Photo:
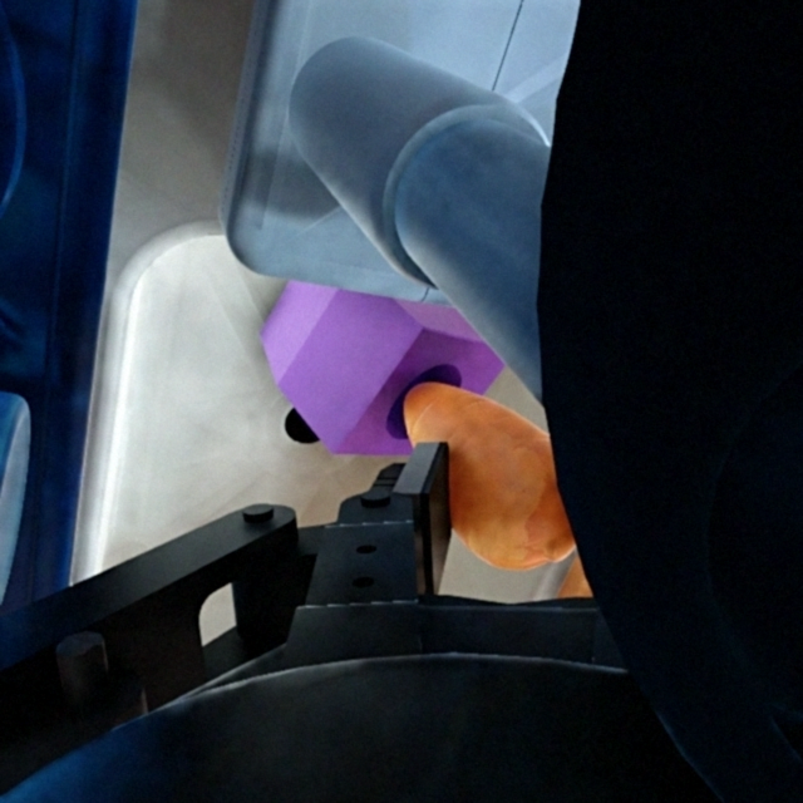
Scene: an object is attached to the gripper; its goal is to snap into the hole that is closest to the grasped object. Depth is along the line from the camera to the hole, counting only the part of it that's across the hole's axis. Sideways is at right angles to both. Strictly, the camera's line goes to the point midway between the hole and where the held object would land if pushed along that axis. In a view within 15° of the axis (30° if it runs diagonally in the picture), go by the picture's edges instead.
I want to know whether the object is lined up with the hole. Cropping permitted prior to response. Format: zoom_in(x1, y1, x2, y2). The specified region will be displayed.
zoom_in(230, 210, 620, 600)
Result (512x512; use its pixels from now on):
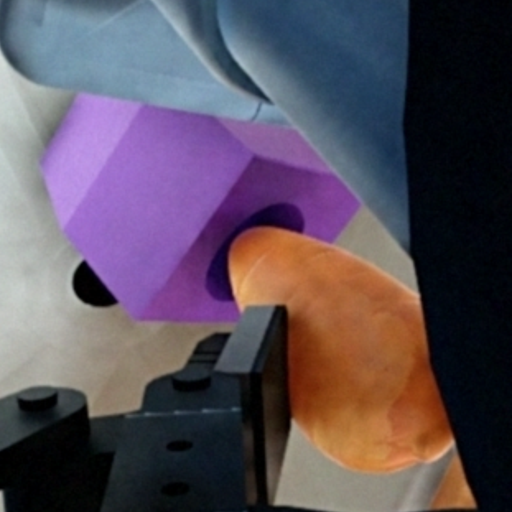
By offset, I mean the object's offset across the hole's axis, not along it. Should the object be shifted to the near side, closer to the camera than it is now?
No
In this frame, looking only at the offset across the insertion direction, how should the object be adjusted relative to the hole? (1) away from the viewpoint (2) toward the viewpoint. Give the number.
1
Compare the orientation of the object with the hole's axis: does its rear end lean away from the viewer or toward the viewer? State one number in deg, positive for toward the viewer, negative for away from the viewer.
8
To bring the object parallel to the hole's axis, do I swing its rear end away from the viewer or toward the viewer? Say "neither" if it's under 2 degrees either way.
away
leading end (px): (245, 238)
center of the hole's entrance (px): (256, 253)
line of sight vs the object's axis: 52 degrees
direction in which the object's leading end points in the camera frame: [-0.53, -0.59, 0.61]
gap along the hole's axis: 0.002 m
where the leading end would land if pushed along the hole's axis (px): (239, 232)
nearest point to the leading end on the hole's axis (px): (261, 258)
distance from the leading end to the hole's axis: 0.011 m
